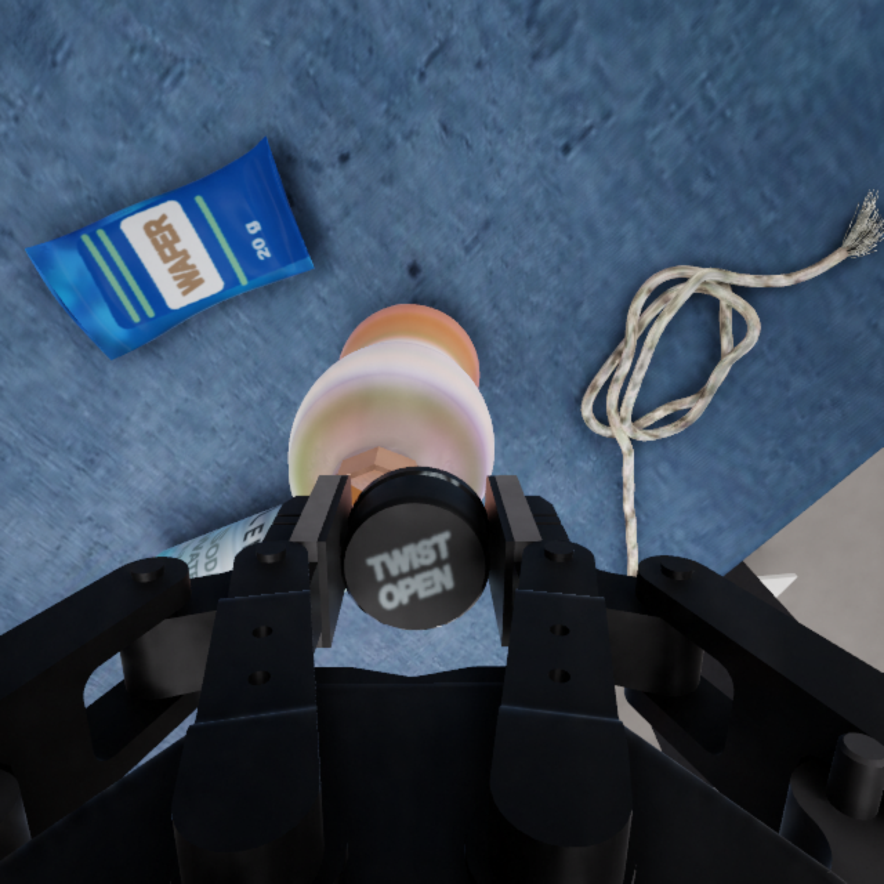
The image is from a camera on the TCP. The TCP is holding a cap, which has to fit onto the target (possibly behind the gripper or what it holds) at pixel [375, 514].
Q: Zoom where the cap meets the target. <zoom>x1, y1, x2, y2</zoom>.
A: <zoom>260, 260, 630, 630</zoom>
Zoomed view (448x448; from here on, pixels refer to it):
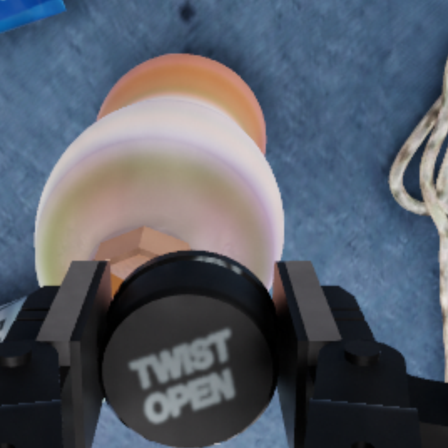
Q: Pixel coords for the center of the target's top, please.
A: (140, 308)
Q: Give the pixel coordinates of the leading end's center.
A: (192, 331)
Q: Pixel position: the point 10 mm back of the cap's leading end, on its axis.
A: (191, 355)
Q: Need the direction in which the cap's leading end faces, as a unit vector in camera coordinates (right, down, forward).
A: [-0.02, -0.30, 0.95]
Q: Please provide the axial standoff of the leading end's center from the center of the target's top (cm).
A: 1.6
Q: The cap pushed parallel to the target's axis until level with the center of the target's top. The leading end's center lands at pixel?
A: (193, 296)
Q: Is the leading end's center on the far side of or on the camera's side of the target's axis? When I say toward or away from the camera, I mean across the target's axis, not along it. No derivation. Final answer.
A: camera's side
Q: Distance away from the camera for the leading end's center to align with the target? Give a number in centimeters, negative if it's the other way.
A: 0.4
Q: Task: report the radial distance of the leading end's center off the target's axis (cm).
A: 1.1
